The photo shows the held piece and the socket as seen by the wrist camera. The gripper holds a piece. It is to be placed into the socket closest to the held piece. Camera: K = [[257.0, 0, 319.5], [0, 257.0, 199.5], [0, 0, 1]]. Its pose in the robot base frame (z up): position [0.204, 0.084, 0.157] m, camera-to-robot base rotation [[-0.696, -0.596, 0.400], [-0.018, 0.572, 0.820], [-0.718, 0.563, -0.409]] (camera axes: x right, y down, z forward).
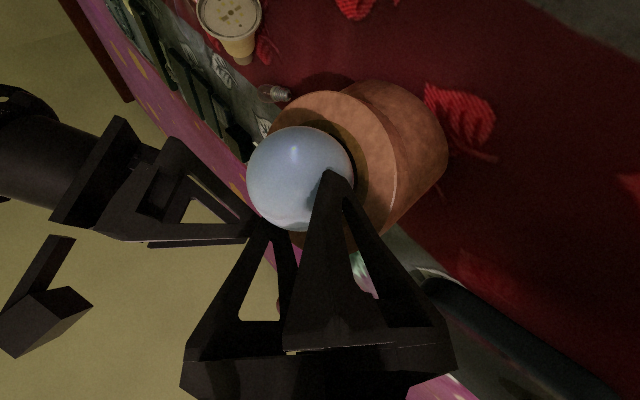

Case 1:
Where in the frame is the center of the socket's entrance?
(315, 177)
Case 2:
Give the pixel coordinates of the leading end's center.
(313, 177)
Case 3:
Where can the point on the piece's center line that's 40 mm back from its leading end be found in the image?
(264, 184)
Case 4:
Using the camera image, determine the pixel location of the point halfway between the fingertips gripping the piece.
(300, 197)
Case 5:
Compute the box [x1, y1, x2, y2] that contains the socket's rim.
[281, 130, 357, 222]
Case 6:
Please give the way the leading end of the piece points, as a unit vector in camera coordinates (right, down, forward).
[0.58, -0.16, 0.80]
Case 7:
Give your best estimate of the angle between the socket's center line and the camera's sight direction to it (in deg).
36.5 degrees
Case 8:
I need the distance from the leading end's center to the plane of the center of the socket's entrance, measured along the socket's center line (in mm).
10 mm
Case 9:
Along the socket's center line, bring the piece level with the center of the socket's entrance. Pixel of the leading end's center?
(322, 176)
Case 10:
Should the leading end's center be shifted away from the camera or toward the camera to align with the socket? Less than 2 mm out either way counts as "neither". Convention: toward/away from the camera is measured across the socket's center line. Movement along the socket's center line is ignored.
away
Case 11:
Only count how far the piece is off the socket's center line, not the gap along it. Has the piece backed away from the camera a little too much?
No
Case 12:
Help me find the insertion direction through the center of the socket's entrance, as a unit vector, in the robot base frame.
[0.00, 0.57, -0.82]
